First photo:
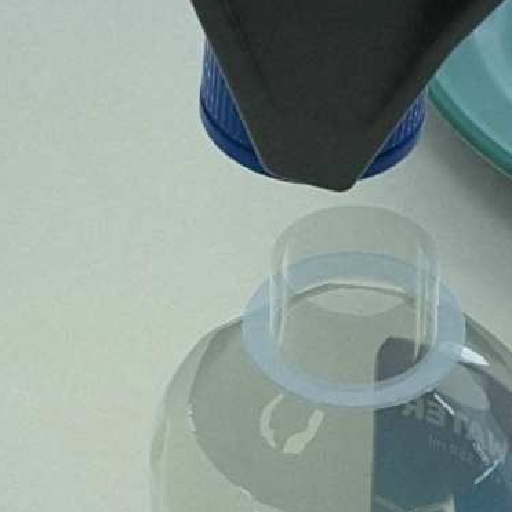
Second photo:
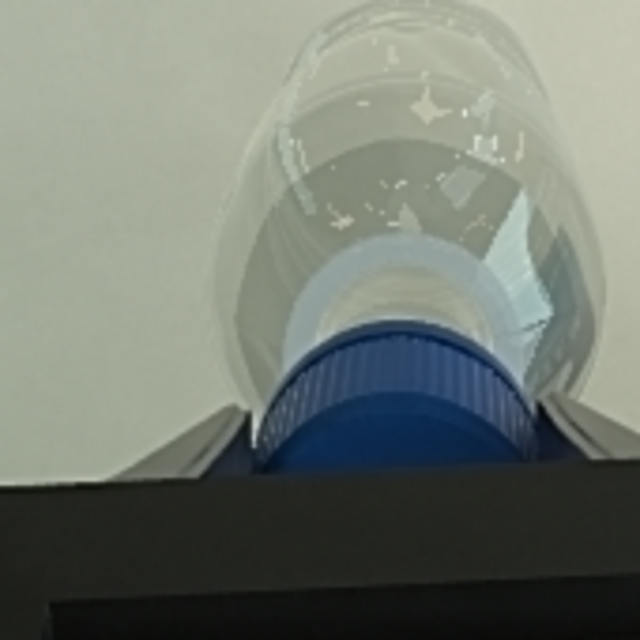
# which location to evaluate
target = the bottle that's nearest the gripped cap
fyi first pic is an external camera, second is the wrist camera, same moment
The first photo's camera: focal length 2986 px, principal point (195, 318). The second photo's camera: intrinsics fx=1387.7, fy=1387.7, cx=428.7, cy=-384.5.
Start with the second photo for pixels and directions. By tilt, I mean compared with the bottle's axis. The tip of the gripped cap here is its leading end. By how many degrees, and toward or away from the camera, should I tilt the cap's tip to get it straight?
4 degrees, away from the camera.
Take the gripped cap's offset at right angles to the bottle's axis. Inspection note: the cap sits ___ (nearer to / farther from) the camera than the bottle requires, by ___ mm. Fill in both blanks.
Nearer to, 6 mm
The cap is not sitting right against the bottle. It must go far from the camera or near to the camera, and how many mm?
Far from the camera, by 6 mm.
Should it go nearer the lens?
No
